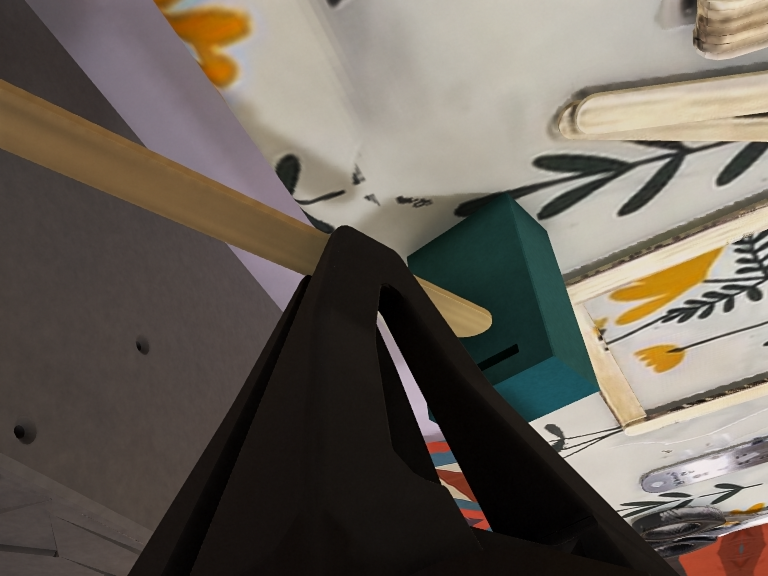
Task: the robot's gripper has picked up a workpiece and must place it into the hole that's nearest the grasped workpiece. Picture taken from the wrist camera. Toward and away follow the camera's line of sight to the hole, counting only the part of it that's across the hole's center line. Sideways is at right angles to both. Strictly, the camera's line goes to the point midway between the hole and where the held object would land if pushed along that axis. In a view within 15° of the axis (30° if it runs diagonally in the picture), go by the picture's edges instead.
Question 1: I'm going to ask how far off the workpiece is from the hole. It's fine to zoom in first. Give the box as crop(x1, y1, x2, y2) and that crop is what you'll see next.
crop(420, 250, 590, 420)
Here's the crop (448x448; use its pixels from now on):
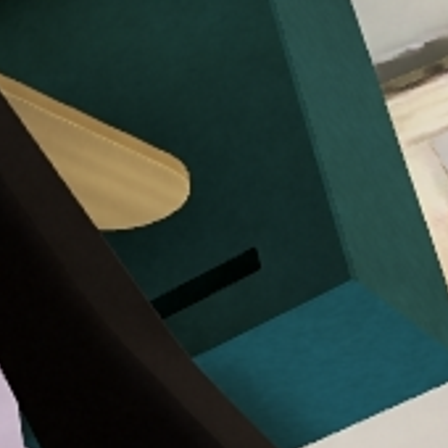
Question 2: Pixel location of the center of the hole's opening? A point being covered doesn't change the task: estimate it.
(199, 287)
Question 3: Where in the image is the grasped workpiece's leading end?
(163, 209)
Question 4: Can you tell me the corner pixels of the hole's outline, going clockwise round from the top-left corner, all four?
(140, 305), (256, 245), (262, 269), (145, 329)
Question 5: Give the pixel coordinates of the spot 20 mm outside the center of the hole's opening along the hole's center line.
(64, 197)
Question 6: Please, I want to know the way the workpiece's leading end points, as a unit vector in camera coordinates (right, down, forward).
[0.75, 0.33, 0.57]
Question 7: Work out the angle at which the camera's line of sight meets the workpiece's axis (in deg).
45.9°
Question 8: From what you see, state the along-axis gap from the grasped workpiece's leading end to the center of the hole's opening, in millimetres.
10 mm
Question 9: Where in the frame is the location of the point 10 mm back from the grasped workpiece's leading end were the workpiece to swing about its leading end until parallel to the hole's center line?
(94, 161)
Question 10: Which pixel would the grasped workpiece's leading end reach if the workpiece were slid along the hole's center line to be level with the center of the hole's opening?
(227, 254)
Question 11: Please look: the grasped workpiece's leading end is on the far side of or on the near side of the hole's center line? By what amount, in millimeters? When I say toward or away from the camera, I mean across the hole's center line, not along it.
0 mm
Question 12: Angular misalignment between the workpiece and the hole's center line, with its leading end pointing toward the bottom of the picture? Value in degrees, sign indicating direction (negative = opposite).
-8.1
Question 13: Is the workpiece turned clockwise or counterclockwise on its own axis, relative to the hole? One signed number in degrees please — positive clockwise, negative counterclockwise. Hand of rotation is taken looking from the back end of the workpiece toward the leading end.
8.4
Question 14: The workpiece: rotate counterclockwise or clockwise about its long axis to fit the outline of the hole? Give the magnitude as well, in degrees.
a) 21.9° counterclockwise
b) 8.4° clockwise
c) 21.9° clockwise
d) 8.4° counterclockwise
d
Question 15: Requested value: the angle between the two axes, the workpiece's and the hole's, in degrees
8.2°
